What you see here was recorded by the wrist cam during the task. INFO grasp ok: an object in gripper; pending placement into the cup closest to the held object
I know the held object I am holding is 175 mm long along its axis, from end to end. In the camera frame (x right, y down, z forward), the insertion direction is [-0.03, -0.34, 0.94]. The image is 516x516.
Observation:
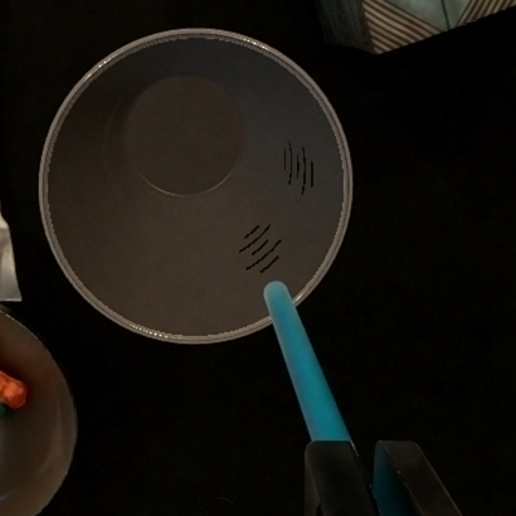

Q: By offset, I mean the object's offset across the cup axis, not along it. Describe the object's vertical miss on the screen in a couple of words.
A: Too far down

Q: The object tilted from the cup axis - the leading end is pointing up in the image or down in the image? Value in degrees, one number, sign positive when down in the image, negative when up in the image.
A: -1

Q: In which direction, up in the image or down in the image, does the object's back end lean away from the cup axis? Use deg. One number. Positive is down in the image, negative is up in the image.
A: 1
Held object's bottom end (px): (275, 291)
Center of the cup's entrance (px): (196, 194)
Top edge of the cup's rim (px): (196, 35)
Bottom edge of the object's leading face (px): (275, 303)
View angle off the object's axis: 16°

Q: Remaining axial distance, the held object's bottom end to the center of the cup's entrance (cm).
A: Hard to tell when looking along the axis: probably 0.40 to 3.70 cm. A look from the side would settle it.
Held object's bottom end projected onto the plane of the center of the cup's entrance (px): (266, 269)
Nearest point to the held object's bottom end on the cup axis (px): (199, 210)
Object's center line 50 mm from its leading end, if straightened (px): (295, 340)
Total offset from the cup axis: 3.27 cm
